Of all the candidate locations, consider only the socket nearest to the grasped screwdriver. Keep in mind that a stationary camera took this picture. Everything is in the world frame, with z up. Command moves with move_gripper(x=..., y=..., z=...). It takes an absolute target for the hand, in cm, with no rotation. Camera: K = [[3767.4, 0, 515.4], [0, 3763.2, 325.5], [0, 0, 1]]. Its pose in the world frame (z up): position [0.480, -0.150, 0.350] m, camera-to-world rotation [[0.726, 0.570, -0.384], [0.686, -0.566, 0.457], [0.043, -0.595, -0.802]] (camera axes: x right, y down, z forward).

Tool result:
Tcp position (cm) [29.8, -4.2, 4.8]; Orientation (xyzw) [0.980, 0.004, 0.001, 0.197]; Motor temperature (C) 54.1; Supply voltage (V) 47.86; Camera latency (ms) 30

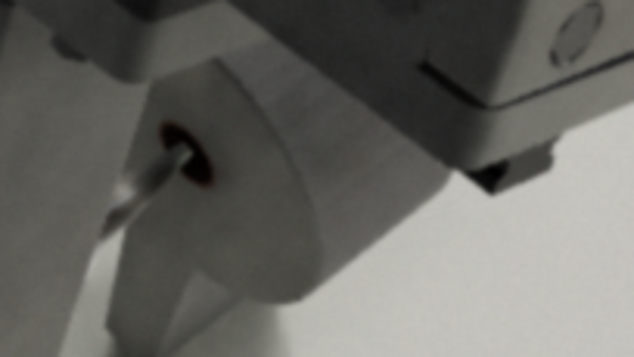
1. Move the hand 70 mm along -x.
move_gripper(x=22.8, y=-4.2, z=4.8)
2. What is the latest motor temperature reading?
54.1 C
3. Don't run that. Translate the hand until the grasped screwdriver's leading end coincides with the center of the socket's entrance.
move_gripper(x=29.8, y=-4.1, z=4.6)
